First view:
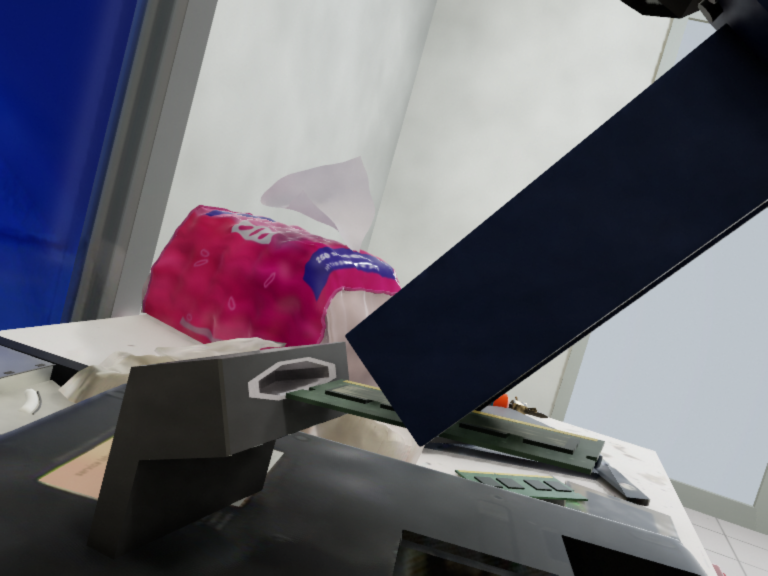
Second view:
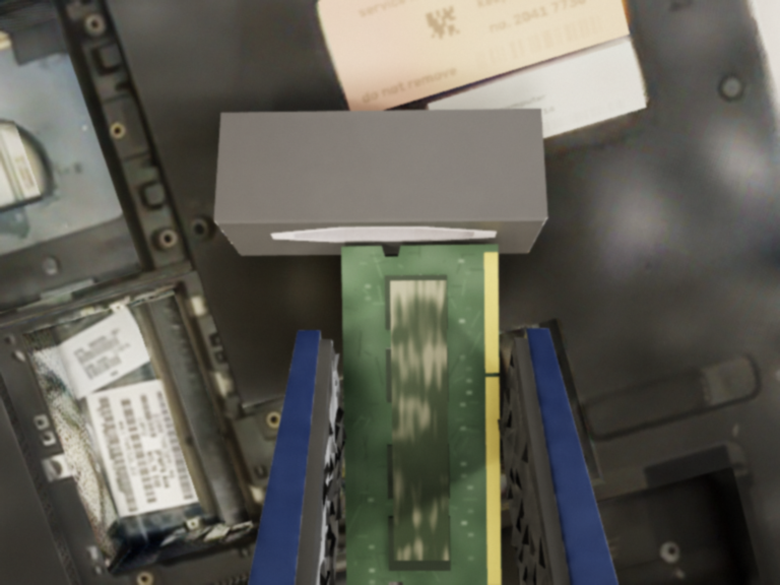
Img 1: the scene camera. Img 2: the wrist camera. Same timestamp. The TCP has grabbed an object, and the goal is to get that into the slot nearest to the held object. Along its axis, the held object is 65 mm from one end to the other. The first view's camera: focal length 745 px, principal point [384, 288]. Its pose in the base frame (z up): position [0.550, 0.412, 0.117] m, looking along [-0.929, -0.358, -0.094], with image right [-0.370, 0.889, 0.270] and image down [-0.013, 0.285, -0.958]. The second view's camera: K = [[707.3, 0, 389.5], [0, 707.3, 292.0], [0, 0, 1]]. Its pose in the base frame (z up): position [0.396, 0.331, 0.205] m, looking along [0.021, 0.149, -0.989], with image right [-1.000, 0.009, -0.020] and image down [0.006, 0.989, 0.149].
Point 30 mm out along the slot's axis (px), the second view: [382, 400]
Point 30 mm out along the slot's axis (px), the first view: [421, 367]
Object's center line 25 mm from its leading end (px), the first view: [414, 412]
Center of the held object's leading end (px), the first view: [315, 387]
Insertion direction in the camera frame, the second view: [0.00, -0.97, 0.25]

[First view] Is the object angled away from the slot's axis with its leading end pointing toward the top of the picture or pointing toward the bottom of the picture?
Up

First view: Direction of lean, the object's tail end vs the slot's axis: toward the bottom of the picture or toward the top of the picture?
Down
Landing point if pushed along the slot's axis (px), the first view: [311, 388]
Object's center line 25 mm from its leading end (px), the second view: [421, 379]

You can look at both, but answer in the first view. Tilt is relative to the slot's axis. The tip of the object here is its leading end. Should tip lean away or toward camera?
away

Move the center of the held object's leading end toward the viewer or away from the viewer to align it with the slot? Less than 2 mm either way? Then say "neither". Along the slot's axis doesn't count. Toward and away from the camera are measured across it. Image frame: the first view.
Toward

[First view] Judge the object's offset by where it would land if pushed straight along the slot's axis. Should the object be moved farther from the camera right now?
No

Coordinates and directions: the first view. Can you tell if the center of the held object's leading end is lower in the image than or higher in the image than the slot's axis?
Lower
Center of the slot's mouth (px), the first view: [296, 377]
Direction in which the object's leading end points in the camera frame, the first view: [-0.92, -0.17, 0.36]
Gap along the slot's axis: 1 mm
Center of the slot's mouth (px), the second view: [383, 234]
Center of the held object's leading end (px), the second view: [419, 245]
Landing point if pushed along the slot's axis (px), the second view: [419, 240]

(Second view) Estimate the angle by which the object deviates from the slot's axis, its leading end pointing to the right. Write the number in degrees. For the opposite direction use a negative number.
-1
